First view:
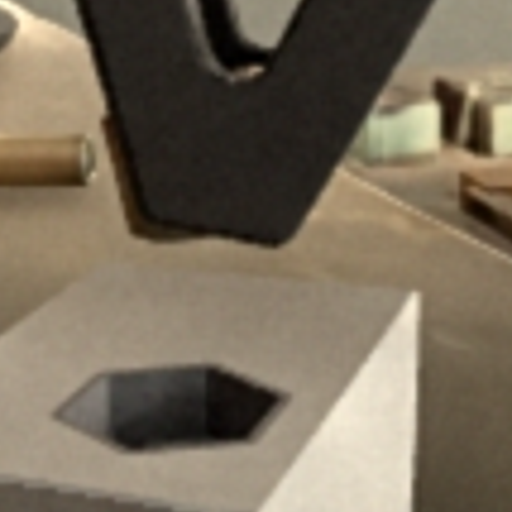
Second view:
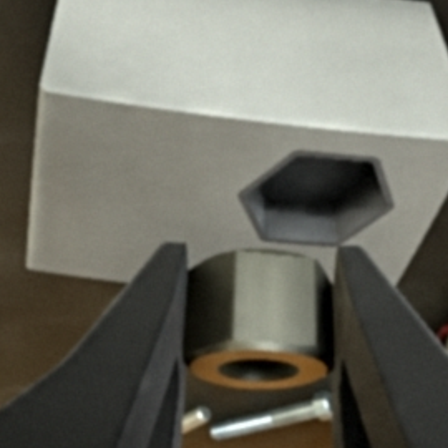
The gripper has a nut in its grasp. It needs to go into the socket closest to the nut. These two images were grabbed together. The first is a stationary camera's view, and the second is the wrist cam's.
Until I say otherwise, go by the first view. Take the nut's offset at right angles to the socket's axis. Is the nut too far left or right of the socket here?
right
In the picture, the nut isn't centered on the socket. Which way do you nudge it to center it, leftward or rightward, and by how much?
Leftward, 6 mm
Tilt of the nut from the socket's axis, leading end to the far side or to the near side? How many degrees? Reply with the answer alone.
6° to the near side
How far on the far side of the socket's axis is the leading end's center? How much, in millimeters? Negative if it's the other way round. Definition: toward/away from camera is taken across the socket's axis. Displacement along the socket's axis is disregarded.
9
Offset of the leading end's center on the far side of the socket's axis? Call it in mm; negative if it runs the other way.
9
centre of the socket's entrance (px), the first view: [172, 405]
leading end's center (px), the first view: [226, 219]
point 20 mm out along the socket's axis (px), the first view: [164, 204]
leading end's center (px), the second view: [260, 275]
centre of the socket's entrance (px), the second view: [317, 201]
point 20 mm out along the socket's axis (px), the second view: [333, 315]
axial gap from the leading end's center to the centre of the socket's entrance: 16 mm
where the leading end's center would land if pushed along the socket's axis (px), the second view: [253, 184]
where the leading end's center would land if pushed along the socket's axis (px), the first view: [230, 371]
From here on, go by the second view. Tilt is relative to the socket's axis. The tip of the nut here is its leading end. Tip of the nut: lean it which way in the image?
Left
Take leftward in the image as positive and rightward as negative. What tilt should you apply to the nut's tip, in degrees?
5°
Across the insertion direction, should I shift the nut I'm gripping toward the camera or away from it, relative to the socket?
I should shift it away from the camera.
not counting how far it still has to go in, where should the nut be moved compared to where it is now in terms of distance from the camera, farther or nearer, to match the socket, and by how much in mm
farther, 5 mm
